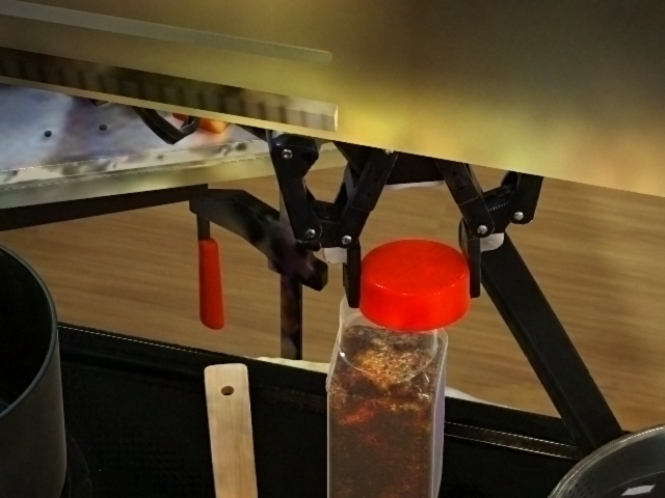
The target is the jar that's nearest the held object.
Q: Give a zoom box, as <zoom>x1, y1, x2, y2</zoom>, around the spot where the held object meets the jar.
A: <zoom>250, 180, 540, 470</zoom>
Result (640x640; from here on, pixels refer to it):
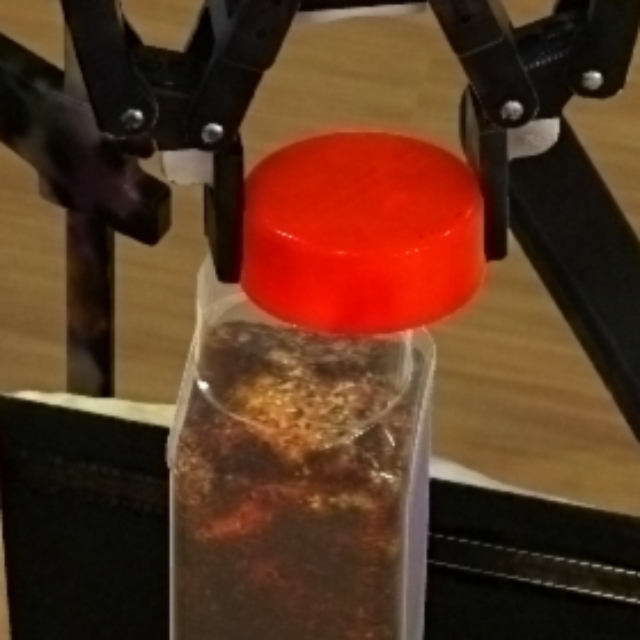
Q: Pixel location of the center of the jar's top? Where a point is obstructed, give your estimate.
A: [305, 287]
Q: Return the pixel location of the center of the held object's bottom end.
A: [361, 270]
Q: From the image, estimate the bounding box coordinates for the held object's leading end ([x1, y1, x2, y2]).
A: [237, 206, 485, 336]
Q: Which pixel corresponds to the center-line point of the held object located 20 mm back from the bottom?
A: [360, 196]
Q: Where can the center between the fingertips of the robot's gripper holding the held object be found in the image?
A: [357, 264]
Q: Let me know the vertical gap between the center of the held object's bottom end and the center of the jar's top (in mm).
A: 10 mm
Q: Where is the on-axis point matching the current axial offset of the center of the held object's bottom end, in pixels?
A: [306, 255]
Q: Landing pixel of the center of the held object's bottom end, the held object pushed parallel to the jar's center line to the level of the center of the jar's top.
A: [359, 302]
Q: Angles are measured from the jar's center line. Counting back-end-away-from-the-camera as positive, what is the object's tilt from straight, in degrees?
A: 11 degrees
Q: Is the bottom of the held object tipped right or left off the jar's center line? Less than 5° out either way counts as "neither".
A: neither
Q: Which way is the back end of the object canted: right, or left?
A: It's canted left.
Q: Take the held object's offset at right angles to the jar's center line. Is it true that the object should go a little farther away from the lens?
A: Yes
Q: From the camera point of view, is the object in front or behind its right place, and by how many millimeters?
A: In front, 4 mm
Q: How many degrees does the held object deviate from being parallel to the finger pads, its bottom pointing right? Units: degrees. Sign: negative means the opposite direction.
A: -1
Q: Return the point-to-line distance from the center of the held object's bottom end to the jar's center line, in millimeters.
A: 13 mm
